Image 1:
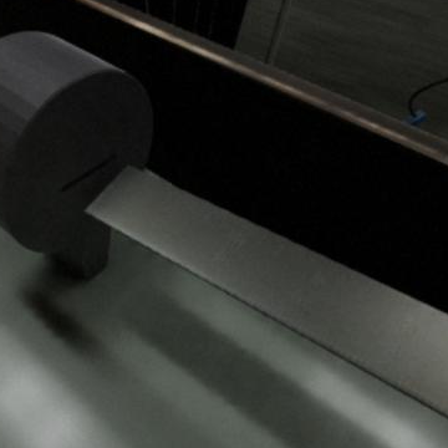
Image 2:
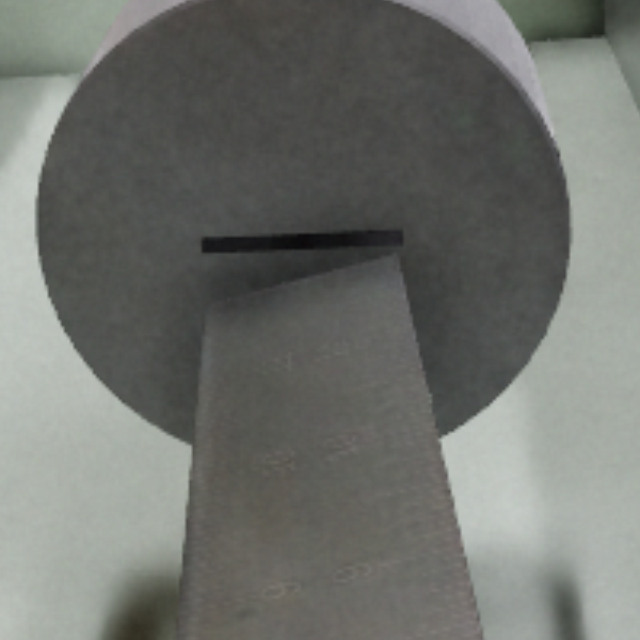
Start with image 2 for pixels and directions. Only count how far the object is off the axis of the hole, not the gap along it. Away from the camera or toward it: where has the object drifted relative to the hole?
Away from it
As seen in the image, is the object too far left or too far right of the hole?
Too far right
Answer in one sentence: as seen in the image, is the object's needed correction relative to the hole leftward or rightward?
Its needed correction is leftward.
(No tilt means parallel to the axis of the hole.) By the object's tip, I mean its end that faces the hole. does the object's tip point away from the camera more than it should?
yes
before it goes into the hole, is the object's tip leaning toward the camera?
no
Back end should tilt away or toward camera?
away
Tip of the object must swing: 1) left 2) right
2
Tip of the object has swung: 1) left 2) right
1
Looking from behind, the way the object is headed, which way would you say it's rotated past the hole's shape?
Counterclockwise.
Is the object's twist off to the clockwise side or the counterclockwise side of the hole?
counterclockwise
